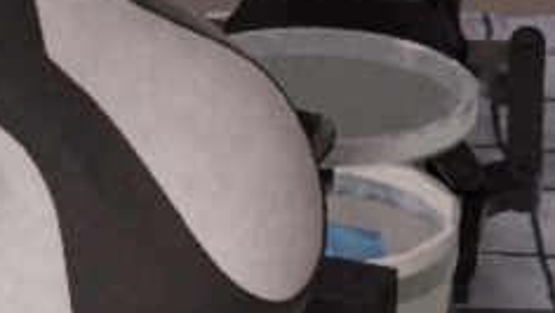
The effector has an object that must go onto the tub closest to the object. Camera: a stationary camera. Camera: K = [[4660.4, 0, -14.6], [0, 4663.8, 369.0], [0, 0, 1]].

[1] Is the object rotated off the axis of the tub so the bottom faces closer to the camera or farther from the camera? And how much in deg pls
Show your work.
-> If it were straight, the object would be seen about 68° from end-on
It's seen about 68° from end-on
Its upper end leans 68 - 68 = 0°
Answer: 0°

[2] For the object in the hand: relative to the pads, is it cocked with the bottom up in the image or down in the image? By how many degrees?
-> down, 86°

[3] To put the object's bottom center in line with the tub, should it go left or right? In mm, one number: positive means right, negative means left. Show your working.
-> Bottom at [316, 111], tub at [310, 206]
Gap along the axis ≈ 33.9 mm
Pushed straight on, it lands at [311, 208]
Its miss has a component of 1.0 px right
Scale that way ≈ 3.09 px/mm
Offset = 1.0 / 3.09 = 0.3 mm
Answer: -0.3
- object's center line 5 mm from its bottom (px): [316, 96]
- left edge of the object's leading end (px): [157, 104]
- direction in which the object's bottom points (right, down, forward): [-0.01, 0.91, 0.42]
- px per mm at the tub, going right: 3.1
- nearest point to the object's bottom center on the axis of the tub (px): [315, 109]
